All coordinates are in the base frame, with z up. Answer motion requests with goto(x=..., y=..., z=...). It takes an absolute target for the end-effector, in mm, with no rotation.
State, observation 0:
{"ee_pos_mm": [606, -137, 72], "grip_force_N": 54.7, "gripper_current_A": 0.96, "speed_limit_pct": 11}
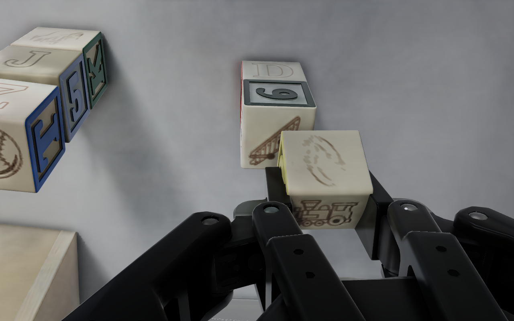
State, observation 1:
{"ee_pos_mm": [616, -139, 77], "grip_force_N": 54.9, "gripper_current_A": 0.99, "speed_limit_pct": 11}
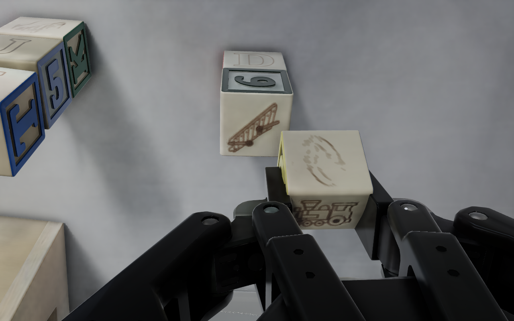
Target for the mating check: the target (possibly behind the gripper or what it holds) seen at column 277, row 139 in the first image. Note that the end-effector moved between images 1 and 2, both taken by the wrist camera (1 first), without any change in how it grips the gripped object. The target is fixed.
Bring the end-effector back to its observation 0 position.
goto(x=606, y=-137, z=72)
